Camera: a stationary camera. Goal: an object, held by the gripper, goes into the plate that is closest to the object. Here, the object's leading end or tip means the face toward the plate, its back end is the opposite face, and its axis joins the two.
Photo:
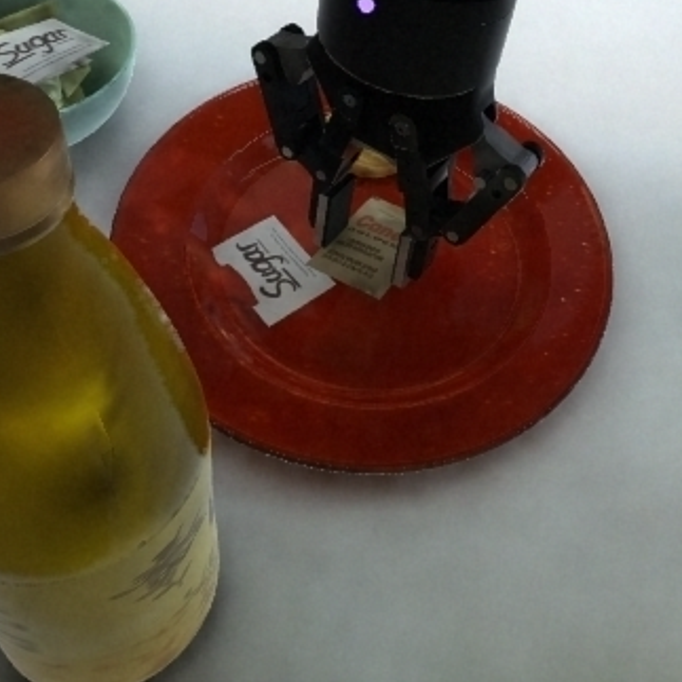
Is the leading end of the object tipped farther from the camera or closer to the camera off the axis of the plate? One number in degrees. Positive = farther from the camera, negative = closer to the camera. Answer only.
-8.0

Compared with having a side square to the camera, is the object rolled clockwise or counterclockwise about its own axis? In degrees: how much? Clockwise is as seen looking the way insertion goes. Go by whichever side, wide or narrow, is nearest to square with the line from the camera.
24.5 degrees clockwise

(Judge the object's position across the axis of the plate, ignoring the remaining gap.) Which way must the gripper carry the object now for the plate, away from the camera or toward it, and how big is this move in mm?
Away from the camera, 22.4 mm.

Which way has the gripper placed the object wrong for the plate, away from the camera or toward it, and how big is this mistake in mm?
Toward the camera, 22.4 mm.

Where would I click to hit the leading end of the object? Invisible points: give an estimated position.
[376, 244]

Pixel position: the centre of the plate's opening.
[376, 233]

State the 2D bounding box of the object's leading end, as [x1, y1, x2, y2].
[305, 194, 440, 302]

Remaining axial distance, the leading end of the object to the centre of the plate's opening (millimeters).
20.1 mm

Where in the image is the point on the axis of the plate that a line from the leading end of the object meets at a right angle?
[380, 209]

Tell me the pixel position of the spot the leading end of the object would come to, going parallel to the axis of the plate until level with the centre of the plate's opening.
[372, 267]
